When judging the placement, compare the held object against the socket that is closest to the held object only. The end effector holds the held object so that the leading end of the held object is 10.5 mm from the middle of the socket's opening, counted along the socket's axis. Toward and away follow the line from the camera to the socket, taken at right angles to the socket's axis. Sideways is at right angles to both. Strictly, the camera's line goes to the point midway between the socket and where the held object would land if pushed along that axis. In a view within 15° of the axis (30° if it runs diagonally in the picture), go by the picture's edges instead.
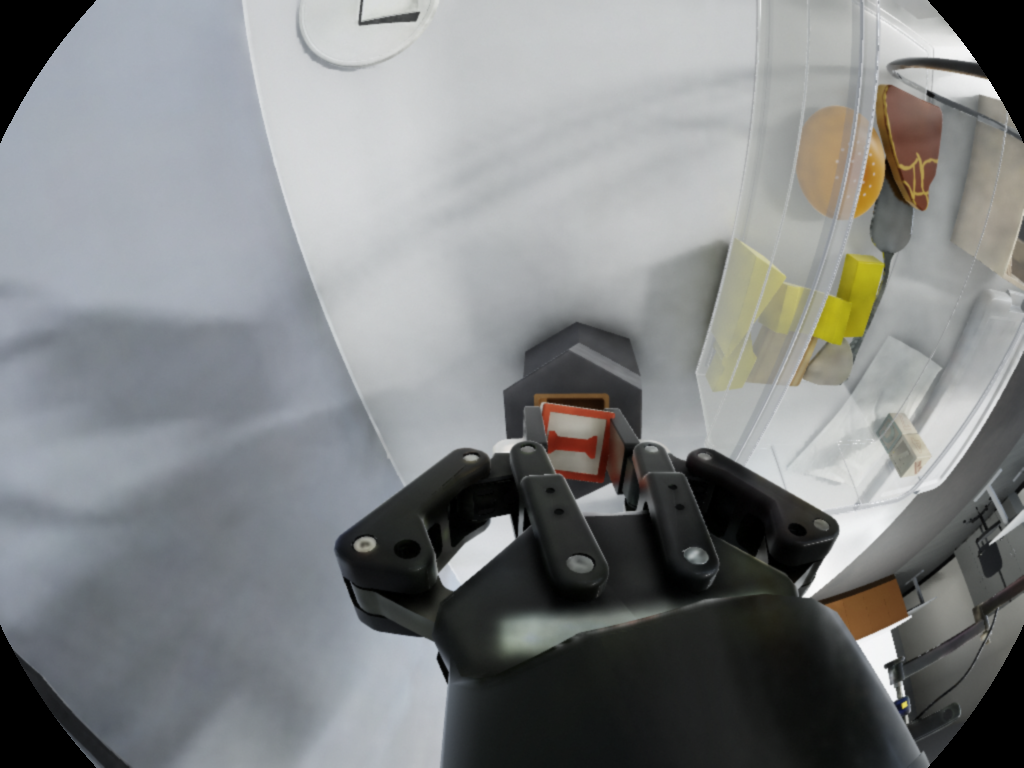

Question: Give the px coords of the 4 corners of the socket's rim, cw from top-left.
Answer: (537, 398), (604, 398), (604, 461), (541, 459)

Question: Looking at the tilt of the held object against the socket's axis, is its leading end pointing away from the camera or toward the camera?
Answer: away

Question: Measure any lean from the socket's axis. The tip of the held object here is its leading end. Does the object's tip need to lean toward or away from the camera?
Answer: It needs to lean toward the camera.

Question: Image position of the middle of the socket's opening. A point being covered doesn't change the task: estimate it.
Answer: (571, 430)

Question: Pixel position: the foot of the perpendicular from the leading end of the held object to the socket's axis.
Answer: (568, 436)

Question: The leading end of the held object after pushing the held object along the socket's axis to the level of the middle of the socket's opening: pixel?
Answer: (570, 430)

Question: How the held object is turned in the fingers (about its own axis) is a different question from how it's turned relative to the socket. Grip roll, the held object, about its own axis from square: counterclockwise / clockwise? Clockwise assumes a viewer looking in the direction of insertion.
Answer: clockwise

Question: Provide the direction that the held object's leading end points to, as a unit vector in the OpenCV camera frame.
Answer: [0.04, 0.06, 1.00]

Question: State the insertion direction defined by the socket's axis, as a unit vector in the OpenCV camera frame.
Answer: [0.30, -0.19, 0.93]

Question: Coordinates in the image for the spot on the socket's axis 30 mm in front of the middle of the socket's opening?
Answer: (560, 450)

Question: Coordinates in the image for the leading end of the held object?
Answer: (567, 436)

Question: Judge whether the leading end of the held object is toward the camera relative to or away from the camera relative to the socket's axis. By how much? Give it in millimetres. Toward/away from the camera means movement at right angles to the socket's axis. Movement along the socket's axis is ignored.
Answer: away, 0.3 mm

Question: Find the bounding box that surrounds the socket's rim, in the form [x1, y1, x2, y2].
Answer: [537, 398, 604, 461]

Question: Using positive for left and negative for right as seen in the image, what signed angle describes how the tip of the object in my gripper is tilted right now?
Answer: 7°

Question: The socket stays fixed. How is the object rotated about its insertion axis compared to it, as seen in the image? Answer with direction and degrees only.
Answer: clockwise 10 degrees

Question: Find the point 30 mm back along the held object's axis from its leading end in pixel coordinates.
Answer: (574, 442)
